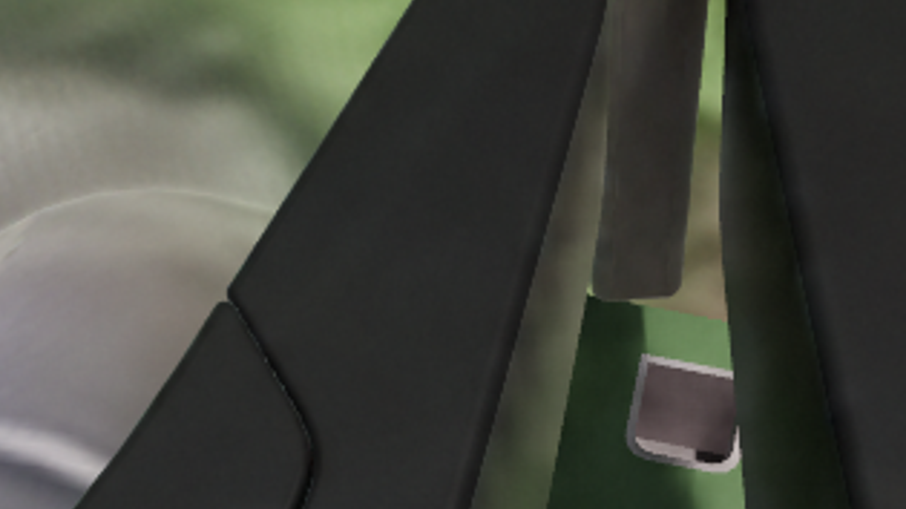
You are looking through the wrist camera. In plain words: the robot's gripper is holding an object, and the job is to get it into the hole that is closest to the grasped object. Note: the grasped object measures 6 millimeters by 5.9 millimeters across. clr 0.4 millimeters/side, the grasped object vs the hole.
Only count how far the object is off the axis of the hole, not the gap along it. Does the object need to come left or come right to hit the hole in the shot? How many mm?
Right, 5.5 mm

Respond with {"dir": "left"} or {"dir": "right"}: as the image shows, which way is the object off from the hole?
{"dir": "left"}

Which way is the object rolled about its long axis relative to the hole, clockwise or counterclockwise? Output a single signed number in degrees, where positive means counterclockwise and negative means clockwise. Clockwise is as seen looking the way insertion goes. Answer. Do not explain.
15.3

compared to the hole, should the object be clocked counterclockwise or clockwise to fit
clockwise

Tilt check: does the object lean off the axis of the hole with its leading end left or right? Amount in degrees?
right, 3.2 deg

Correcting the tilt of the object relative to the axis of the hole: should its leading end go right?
no

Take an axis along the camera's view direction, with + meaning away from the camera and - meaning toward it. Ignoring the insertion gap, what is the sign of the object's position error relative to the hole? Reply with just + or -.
+

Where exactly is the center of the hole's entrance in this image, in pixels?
[689, 414]

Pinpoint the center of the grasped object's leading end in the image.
[633, 268]

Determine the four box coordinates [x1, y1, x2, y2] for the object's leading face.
[584, 227, 683, 310]

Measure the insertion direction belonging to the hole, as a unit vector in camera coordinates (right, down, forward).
[-0.14, 0.61, 0.78]

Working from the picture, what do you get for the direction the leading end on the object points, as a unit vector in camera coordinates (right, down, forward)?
[-0.09, 0.62, 0.78]

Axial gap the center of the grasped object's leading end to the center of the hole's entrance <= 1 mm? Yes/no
no

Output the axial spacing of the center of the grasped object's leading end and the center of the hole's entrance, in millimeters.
8.4 mm

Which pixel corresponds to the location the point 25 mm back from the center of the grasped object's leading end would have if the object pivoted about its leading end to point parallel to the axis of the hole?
[673, 34]

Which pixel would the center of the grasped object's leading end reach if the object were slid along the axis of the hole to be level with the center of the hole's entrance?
[622, 331]
